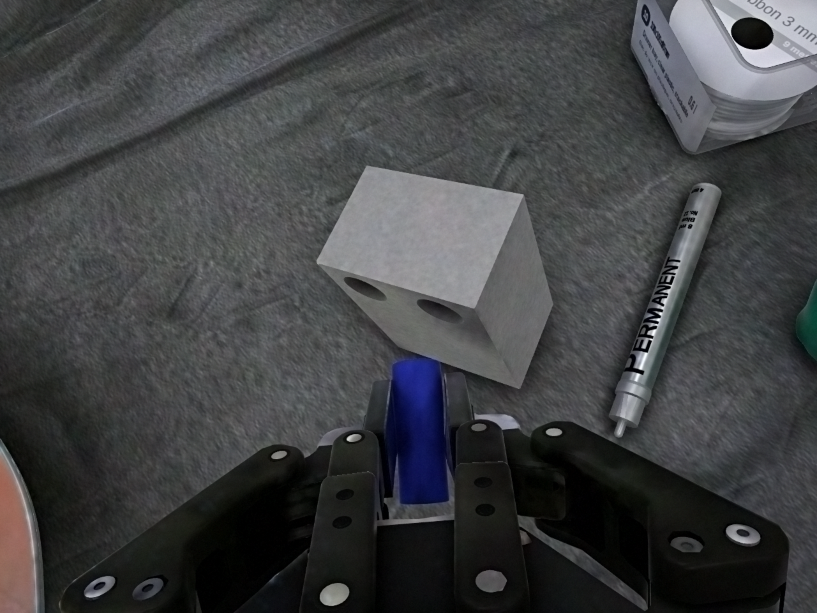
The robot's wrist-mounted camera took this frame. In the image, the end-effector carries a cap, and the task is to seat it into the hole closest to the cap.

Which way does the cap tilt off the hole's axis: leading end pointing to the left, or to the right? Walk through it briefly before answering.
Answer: Leading end at [415, 362]
30 mm back along its center line: [421, 453]
If it were straight, that would be at [378, 445]
The difference has a component of 42.1 px to the right
At about 3.07 px/mm, that's 42.1 / 3.07 = 13.7 mm
Its rear end leans asin(13.7 / 30) = 27° that way, so its leading end points to the left
Answer: Left
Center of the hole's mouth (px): [440, 311]
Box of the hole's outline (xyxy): [416, 299, 463, 323]
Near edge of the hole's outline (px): [443, 305]
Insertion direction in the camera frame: [0.41, -0.87, 0.26]
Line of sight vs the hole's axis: 74°
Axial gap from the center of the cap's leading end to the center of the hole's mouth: 20.0 mm
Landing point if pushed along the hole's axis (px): [439, 311]
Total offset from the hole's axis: 0.4 mm
